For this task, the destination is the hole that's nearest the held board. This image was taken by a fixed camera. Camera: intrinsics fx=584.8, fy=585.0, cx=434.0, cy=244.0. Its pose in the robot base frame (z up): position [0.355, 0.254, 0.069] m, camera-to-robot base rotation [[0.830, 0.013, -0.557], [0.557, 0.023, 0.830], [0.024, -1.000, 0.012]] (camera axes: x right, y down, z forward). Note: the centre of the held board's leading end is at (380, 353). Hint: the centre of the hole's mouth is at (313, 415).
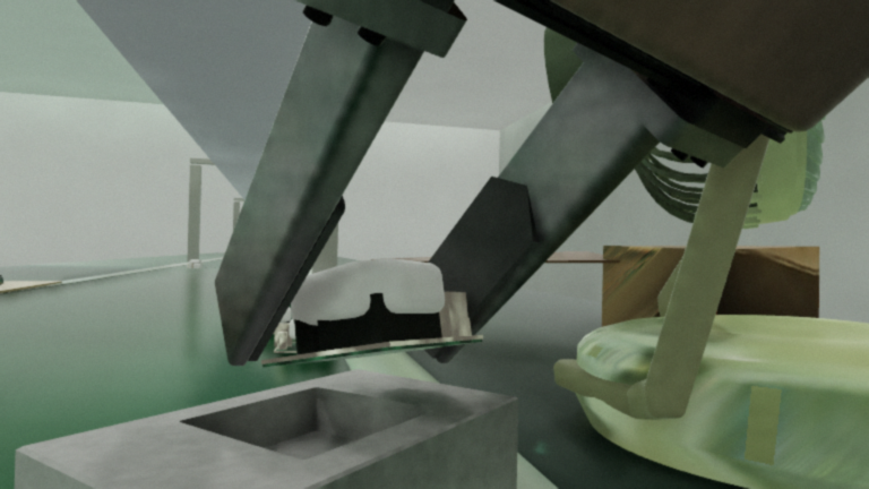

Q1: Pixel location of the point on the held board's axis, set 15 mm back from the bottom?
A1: (374, 293)
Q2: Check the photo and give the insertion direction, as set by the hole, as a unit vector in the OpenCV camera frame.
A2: [-0.02, 1.00, -0.01]
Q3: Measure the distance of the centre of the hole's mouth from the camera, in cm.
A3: 14.5 cm
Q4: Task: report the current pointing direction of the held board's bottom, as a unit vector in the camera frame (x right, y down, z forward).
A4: [0.12, 0.98, -0.19]
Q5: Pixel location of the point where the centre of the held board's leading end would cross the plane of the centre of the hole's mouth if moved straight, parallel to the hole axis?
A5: (378, 408)
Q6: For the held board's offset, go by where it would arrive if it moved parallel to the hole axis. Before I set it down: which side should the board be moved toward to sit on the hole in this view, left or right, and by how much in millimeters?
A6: Left, 15.3 millimeters
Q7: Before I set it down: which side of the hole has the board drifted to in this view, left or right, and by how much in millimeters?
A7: Right, 15.3 millimeters
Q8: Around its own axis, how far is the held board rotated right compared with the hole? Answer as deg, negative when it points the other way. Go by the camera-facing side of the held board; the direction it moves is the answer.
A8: 1
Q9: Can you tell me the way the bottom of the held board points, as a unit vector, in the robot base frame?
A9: [0.22, -0.07, -0.97]
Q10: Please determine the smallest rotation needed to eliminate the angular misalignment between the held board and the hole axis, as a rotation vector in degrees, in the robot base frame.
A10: [4, 12, 0]
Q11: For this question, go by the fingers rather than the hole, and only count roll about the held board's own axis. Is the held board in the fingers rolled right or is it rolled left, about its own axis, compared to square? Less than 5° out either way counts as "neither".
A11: right
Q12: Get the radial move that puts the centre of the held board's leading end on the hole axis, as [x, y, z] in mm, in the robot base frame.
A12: [-7.9, -14.2, 0.0]
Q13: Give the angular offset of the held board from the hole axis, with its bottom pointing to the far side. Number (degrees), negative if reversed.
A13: -11
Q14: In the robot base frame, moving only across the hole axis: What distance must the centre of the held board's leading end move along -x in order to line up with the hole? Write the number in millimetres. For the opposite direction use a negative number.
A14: 7.9
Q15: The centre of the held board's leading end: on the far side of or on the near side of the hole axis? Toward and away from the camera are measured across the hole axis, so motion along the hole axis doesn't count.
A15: far side
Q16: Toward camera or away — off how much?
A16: 5.3 mm away from the camera.
